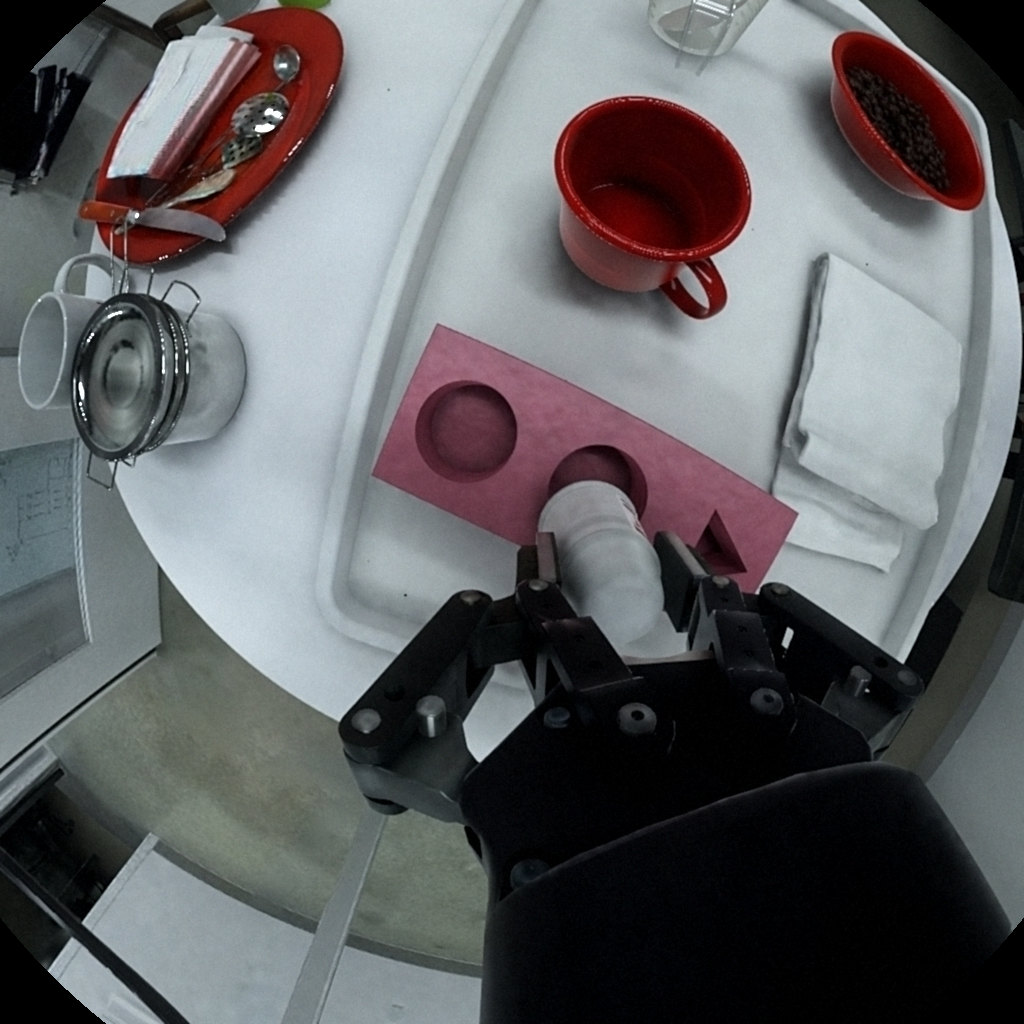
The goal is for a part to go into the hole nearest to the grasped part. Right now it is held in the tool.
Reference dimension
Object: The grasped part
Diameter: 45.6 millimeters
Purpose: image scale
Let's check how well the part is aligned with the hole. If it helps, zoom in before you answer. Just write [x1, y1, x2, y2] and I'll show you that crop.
[470, 410, 730, 670]
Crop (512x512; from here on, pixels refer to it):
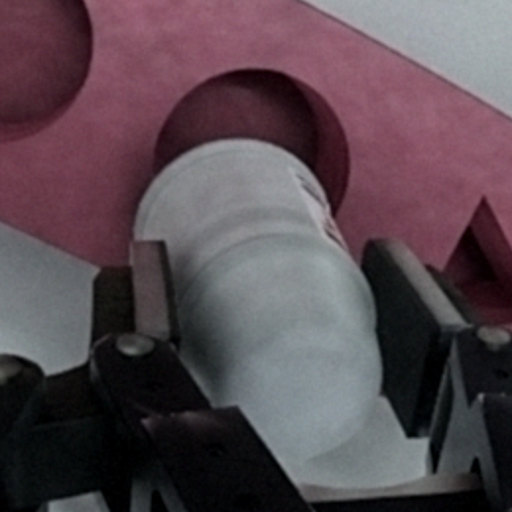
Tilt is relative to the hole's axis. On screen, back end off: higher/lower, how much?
Lower, 6°
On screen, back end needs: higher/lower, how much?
Higher, 6°
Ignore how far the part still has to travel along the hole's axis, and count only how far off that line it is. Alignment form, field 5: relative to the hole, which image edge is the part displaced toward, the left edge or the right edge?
Left edge
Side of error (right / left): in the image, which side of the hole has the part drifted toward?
Left
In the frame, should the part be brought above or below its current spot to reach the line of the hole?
Above
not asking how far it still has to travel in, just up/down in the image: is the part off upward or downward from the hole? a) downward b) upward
a
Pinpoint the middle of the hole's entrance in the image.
(252, 168)
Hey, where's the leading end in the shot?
(232, 234)
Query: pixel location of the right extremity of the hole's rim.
(350, 170)
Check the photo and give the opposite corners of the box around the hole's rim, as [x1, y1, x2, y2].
[152, 68, 350, 264]
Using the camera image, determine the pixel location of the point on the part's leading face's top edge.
(238, 138)
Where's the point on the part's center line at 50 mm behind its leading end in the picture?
(274, 336)
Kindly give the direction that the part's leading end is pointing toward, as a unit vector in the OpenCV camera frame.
[0.01, -0.33, 0.94]
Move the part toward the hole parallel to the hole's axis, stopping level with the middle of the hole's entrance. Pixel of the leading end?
(227, 222)
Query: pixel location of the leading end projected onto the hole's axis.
(259, 177)
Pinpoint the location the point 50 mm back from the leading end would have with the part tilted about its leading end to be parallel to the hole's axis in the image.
(265, 307)
